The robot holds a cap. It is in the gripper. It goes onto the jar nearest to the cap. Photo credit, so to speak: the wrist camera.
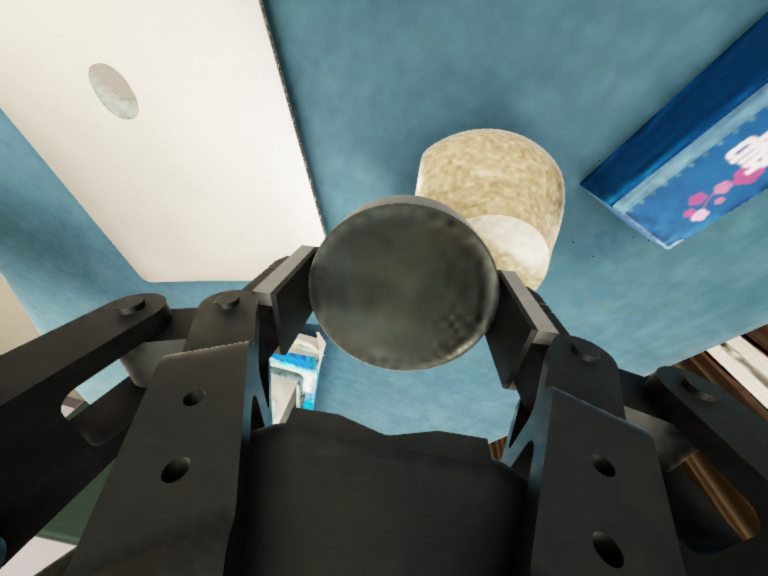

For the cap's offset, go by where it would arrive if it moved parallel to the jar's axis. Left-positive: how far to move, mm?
-33.2 mm

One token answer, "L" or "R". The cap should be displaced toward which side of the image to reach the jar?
R

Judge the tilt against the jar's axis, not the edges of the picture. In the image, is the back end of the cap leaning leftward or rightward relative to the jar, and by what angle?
Rightward, 4°

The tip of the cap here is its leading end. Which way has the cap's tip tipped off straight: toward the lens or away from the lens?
Away from the lens, by 10°.

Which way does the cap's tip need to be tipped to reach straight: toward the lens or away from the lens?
Toward the lens, by 10°.

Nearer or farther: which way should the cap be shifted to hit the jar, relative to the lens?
Farther

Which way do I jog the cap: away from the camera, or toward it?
away
